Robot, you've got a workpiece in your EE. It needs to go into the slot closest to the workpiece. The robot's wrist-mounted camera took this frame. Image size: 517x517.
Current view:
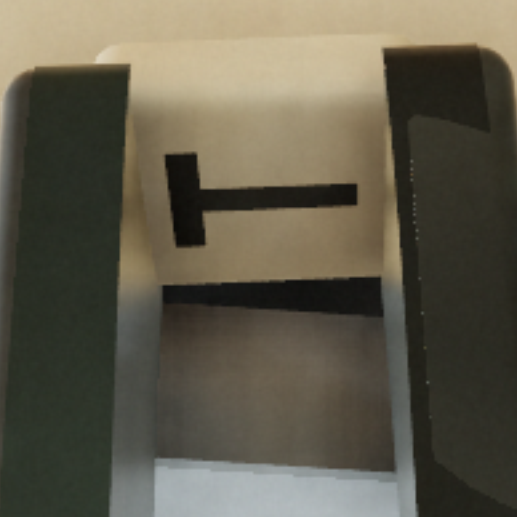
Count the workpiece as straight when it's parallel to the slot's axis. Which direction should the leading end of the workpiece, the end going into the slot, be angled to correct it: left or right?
left
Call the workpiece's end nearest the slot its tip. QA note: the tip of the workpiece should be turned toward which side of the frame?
Left
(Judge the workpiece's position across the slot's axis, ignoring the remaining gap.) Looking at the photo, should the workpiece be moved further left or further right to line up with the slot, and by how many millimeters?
Further left, 1.4 mm
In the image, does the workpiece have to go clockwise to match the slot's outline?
Yes.
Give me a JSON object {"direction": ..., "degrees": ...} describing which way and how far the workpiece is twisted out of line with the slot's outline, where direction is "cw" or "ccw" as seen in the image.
{"direction": "ccw", "degrees": 3}
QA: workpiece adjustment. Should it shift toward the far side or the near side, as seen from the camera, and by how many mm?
Far side, 4.5 mm
